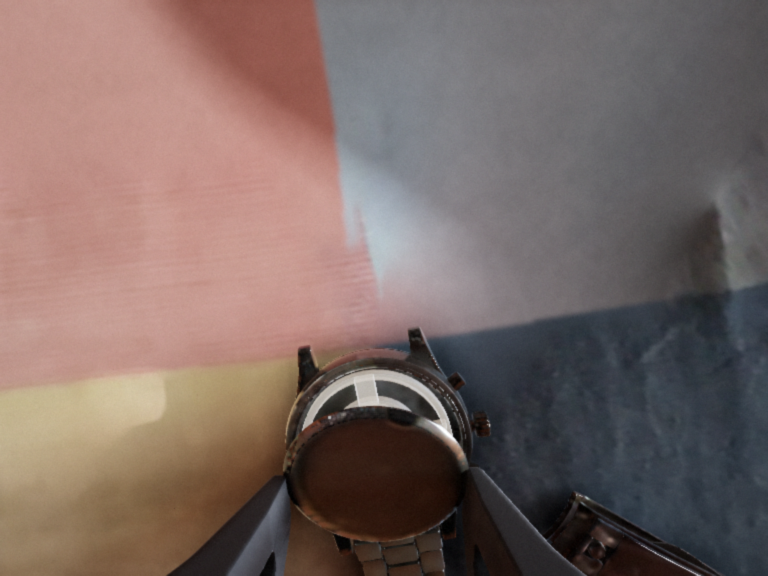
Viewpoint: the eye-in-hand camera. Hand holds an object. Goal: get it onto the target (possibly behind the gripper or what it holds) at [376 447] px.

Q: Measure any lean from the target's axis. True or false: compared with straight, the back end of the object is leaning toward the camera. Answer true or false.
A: false
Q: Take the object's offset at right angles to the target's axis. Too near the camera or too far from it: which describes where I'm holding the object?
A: Too far from it.
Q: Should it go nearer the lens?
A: Yes
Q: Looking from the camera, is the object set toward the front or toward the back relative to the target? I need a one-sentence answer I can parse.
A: It is set toward the back.
